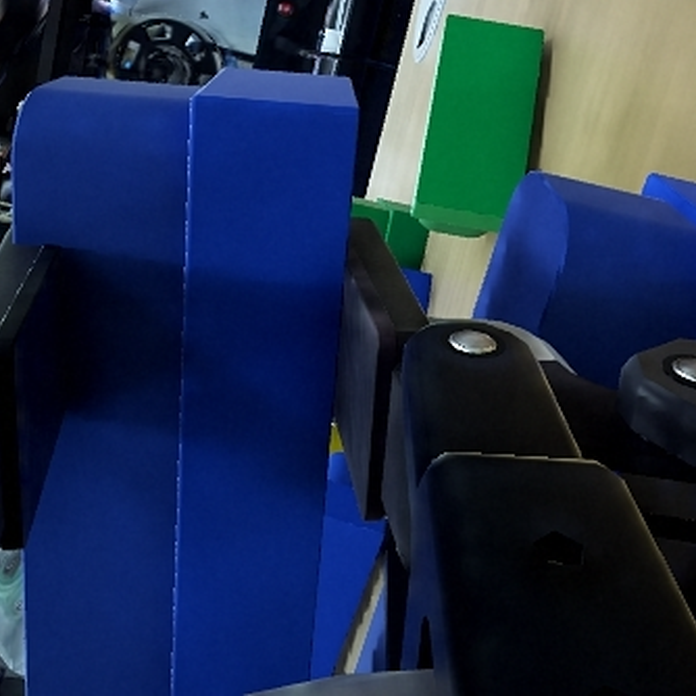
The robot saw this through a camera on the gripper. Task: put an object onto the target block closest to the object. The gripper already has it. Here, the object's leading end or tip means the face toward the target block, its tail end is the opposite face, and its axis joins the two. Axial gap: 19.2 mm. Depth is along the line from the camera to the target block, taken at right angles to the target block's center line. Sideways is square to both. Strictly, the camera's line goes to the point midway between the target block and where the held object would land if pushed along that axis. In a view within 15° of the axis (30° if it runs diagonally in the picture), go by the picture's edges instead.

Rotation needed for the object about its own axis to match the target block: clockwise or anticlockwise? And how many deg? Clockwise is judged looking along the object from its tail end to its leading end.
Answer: 4° clockwise
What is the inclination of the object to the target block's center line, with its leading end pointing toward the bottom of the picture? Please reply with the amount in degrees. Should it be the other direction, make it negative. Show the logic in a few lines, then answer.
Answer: Leading end at (318, 504)
30 mm back along its center line: (119, 495)
If it were straight, that would be at (121, 469)
The difference has a component of 26.2 px toward the bottom of the picture
At about 7.25 px/mm, that's 26.2 / 7.25 = 3.6 mm
Its tail end leans asin(3.6 / 30) = 7° that way, so its leading end points toward the top of the picture
Answer: -7
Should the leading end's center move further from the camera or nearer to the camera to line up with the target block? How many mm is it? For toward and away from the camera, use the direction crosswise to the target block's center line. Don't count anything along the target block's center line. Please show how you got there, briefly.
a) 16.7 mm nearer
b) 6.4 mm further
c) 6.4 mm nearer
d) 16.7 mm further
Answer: Leading end at (318, 504), target block at (426, 535)
Gap along the axis ≈ 19.2 mm
Pushed straight on, it lands at (439, 526)
Its miss has a component of 11.2 px nearer to the camera
Scale that way ≈ 1.74 px/mm
Offset = 11.2 / 1.74 = 6.4 mm
Answer: b
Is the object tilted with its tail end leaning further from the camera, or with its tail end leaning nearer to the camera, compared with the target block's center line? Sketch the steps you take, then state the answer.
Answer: If it were straight, the object would be seen about 82° from end-on
It's seen about 88° from end-on
Its tail end leans 88 - 82 = 6° further from the camera, so its leading end points nearer to the camera
Answer: Further
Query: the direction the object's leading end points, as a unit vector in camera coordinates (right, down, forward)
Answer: [1.00, 0.07, 0.06]
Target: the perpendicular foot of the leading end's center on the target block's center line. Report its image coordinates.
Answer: (311, 514)
